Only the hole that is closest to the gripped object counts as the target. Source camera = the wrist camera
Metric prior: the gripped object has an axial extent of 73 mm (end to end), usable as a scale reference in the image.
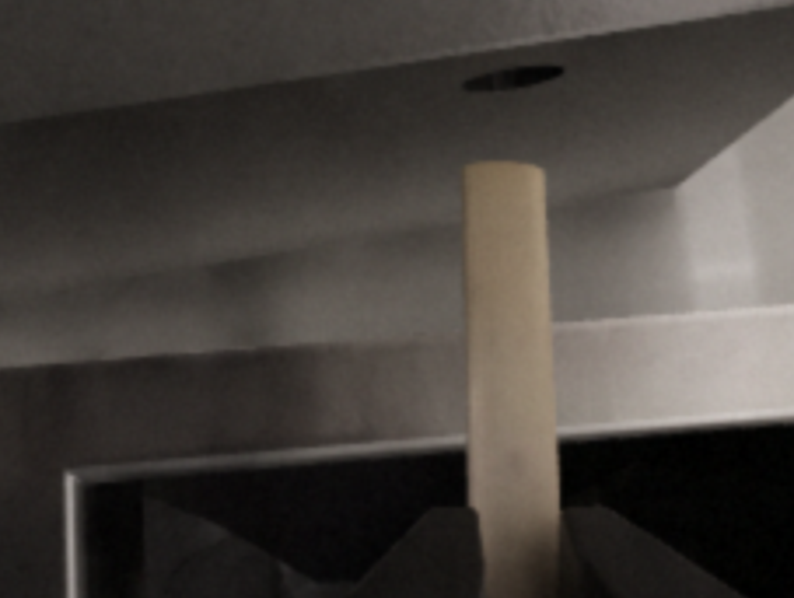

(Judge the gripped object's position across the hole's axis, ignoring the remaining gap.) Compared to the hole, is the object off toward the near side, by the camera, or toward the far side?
Toward the far side, 4 mm.

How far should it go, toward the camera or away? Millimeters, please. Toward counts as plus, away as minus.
+4 mm

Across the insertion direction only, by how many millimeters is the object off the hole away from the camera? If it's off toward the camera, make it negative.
+4 mm

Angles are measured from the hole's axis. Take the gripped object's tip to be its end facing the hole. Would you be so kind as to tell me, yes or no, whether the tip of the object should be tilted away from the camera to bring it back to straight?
No

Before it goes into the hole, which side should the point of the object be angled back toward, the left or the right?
It should be angled back toward the left.

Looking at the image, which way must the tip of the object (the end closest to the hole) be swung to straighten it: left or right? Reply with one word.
left

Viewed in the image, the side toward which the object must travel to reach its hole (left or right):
Right

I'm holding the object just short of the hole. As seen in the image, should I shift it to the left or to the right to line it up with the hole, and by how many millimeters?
To the right, 3 mm
